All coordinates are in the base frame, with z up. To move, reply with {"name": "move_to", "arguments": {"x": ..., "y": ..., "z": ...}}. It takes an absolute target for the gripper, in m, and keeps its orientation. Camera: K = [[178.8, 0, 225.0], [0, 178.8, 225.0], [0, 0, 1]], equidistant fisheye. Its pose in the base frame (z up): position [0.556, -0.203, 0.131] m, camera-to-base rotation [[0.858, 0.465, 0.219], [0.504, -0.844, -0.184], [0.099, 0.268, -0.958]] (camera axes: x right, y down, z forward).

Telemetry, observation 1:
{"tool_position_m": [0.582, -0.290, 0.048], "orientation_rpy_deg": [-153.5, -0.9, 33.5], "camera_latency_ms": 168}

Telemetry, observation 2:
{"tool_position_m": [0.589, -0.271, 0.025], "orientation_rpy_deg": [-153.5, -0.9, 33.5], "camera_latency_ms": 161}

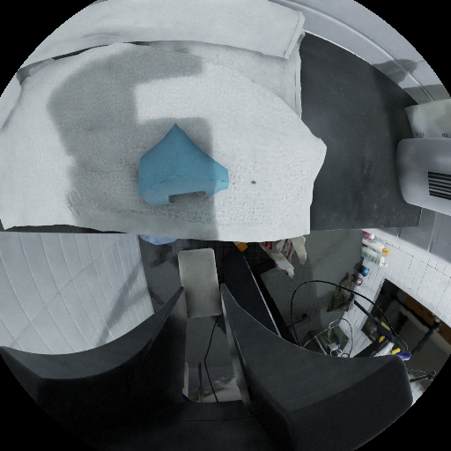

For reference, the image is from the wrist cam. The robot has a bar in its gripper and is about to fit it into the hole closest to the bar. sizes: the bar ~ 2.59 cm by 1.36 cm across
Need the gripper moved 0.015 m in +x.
{"name": "move_to", "arguments": {"x": 0.604, "y": -0.271, "z": 0.025}}
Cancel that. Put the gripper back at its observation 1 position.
{"name": "move_to", "arguments": {"x": 0.582, "y": -0.290, "z": 0.048}}
